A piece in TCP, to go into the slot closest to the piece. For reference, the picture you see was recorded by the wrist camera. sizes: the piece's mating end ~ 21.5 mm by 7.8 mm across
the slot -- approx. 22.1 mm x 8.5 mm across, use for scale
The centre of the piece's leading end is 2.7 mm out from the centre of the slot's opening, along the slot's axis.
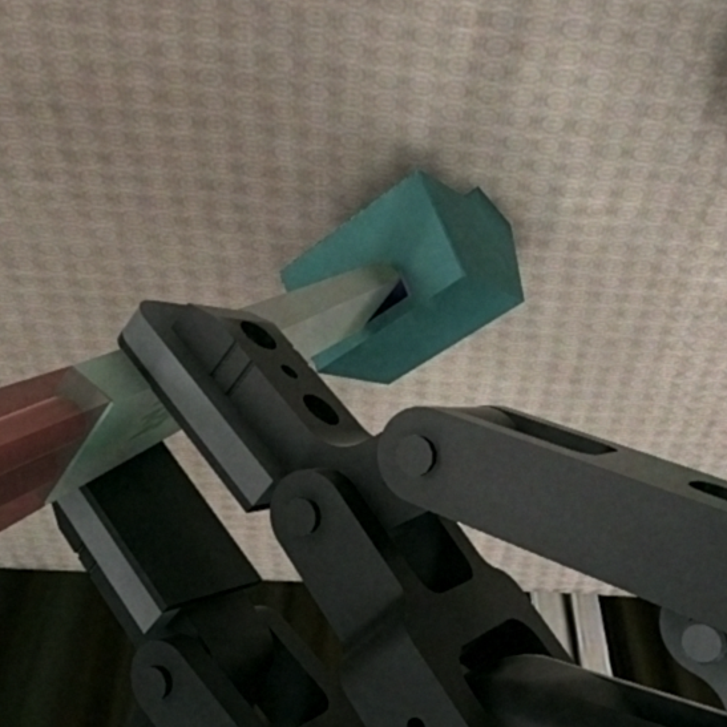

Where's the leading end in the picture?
(372, 295)

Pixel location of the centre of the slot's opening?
(376, 302)

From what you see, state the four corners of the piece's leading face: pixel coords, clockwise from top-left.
(383, 259), (402, 276), (361, 329), (342, 313)

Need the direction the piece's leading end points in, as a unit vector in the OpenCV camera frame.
[0.22, -0.28, 0.93]

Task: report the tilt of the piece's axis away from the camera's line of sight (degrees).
18

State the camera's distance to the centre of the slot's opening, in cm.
27.4 cm

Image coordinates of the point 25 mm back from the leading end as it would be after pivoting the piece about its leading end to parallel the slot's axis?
(323, 279)

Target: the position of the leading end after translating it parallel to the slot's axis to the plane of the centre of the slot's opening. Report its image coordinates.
(376, 296)

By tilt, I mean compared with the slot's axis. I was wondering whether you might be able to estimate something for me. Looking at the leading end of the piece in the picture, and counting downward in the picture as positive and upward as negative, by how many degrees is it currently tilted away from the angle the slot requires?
-12°

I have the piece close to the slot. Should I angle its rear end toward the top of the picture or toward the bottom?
Top

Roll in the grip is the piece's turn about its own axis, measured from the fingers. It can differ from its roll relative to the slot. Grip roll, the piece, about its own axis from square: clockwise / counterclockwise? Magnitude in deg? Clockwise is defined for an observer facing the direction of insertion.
1° counterclockwise

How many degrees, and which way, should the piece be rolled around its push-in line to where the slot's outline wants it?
19° clockwise.

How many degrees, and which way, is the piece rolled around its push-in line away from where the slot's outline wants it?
19° counterclockwise.

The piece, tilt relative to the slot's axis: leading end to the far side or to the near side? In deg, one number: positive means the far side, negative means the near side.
22

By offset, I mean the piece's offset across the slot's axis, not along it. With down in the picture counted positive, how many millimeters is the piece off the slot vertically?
-1.8 mm
